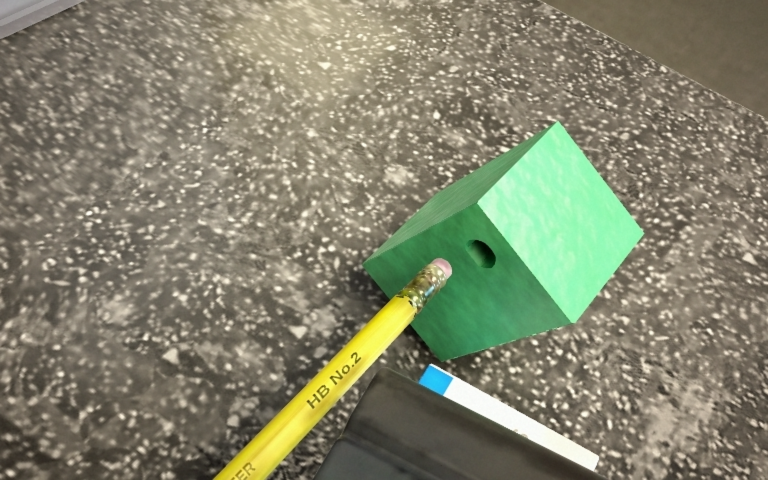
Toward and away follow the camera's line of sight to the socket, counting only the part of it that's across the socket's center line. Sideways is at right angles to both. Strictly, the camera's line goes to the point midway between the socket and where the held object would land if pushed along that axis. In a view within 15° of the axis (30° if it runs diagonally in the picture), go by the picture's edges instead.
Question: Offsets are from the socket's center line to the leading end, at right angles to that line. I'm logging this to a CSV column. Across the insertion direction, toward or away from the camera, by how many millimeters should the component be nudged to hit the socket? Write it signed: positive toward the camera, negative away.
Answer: 6.2
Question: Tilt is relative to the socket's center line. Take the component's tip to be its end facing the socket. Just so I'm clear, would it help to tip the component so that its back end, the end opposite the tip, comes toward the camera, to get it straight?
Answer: No
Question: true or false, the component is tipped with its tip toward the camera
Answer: false
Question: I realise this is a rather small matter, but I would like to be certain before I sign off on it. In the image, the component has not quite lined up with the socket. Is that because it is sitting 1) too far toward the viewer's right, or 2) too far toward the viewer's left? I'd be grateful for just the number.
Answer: 2
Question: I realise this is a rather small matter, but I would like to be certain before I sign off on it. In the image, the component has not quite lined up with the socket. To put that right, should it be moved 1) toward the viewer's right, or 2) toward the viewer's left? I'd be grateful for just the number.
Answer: 1
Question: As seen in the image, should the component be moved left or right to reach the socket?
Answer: Right
